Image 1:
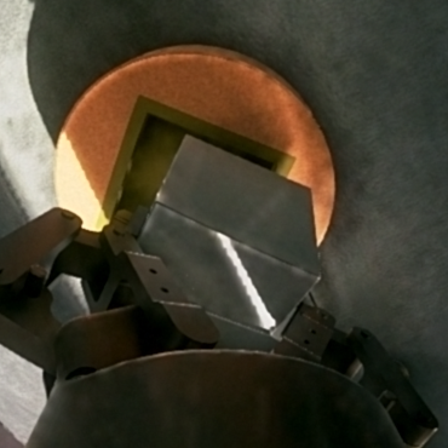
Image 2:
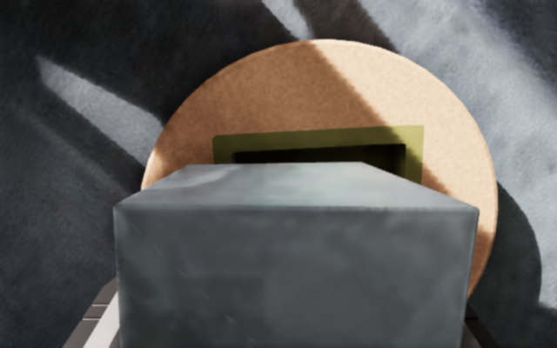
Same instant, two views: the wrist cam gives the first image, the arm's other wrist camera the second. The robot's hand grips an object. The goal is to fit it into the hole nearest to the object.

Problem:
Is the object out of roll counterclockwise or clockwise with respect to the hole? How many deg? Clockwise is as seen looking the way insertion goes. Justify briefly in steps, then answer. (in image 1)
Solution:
Across its leading end, its midline runs from (161, 190) to (280, 239)
Matched to the hole, that would run from (160, 192) to (281, 238)
So it's rolled about 2° clockwise
Answer: Clockwise, 2°
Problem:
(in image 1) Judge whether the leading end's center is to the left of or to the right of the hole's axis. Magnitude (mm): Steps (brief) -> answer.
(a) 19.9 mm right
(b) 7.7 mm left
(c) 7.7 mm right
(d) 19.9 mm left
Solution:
Leading end at (222, 216), hole at (188, 197)
Gap along the axis ≈ 8.7 mm
Pushed straight in, it lands at (223, 208)
Its miss has a component of 36.7 px right
Scale that way ≈ 1.84 px/mm
Offset = 36.7 / 1.84 = 19.9 mm
Answer: a
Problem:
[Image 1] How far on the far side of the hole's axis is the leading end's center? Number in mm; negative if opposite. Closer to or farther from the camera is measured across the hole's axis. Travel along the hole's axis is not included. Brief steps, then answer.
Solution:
Image 1: leading end at (222, 216), hole at (188, 197)
Image 2: leading end at (276, 245), hole at (320, 230)
Let g be the gap along the axis, d the offset away from image 1's camera, and s the offset to the right in image 1
s ≈ 20.0 mm
In image 1 it looks 3.6 mm out along the axis: 0.47 g + 0.88 d - 0.08 s = 3.6
In image 2 it looks -1.1 mm out along the axis: 0.41 g - 0.9 d - 0.17 s = -1.1
Solving: g = 8.6 mm, d = 1.3 mm
Answer: +1.3
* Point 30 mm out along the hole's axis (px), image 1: (178, 225)
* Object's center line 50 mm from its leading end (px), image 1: (212, 274)
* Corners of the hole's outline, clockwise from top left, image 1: (146, 111), (278, 164), (224, 270), (108, 224)
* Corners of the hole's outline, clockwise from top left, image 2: (230, 151), (406, 142), (400, 301), (243, 310)
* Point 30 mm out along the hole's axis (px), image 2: (334, 264)
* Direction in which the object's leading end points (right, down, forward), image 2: [-0.02, -0.18, 0.98]
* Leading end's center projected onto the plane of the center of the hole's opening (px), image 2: (275, 237)
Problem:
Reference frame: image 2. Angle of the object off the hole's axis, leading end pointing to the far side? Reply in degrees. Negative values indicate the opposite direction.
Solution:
+1
